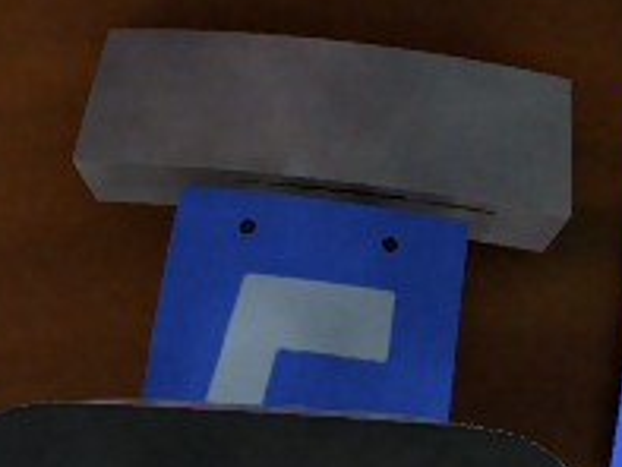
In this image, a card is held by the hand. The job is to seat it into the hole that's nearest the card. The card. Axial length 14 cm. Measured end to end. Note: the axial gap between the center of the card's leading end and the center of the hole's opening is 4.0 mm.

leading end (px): (324, 196)
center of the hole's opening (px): (354, 192)
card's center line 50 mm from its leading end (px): (302, 374)
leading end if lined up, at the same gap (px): (353, 205)
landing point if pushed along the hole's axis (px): (325, 183)
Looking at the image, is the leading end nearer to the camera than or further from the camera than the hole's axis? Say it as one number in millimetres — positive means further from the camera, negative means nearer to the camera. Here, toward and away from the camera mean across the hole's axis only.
-2.8
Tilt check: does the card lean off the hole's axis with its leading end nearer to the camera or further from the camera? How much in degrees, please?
further, 1 degree
